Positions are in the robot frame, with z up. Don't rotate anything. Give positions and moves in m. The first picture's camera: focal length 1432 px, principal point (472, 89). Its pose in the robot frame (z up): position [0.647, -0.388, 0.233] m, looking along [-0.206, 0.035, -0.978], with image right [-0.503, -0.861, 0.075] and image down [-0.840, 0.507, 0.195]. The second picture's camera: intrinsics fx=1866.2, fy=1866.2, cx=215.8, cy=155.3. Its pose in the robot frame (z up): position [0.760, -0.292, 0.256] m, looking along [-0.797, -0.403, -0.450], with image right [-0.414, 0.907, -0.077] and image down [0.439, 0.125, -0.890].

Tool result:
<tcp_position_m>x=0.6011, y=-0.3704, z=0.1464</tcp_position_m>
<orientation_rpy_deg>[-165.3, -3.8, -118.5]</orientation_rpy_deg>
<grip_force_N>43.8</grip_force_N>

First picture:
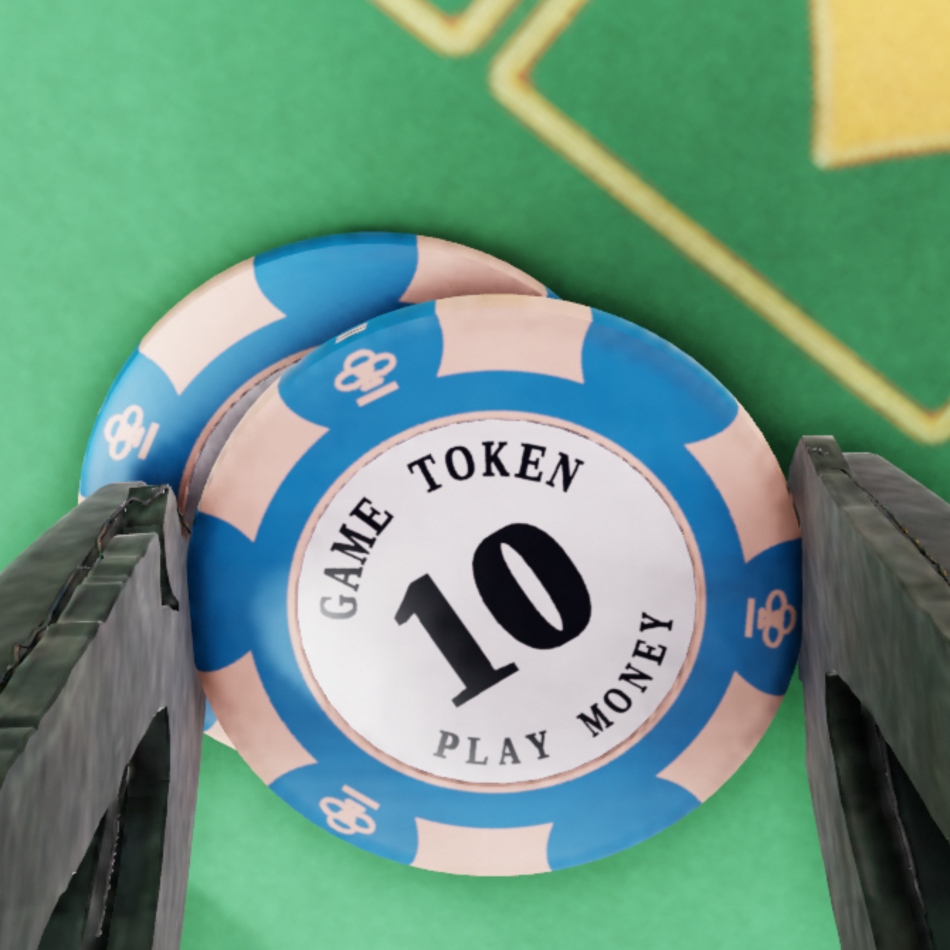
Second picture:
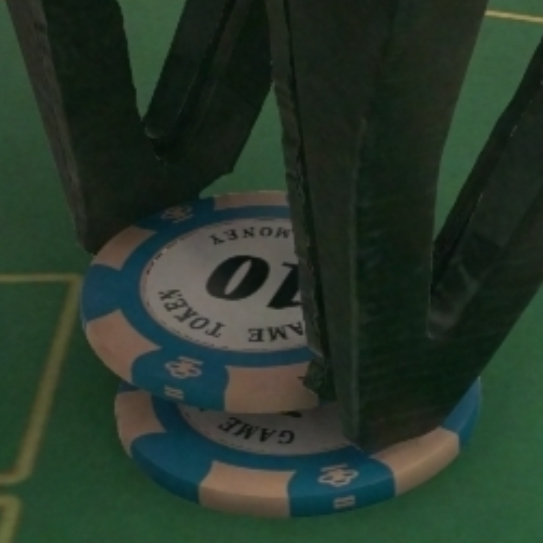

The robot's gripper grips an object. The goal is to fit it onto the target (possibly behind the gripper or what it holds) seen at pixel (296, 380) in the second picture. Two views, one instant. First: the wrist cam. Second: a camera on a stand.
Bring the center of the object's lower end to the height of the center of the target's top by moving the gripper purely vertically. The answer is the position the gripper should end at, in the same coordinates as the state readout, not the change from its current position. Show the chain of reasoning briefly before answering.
Now at x=0.6011, y=-0.3704, z=0.1464
Move by x=0.0000, y=0.0000, z=-0.0053
x: 0.6011 + 0.0000 = 0.6011
y: -0.3704 + 0.0000 = -0.3704
z: 0.1464 - 0.0053 = 0.1411
Final answer: x=0.6011, y=-0.3704, z=0.1411
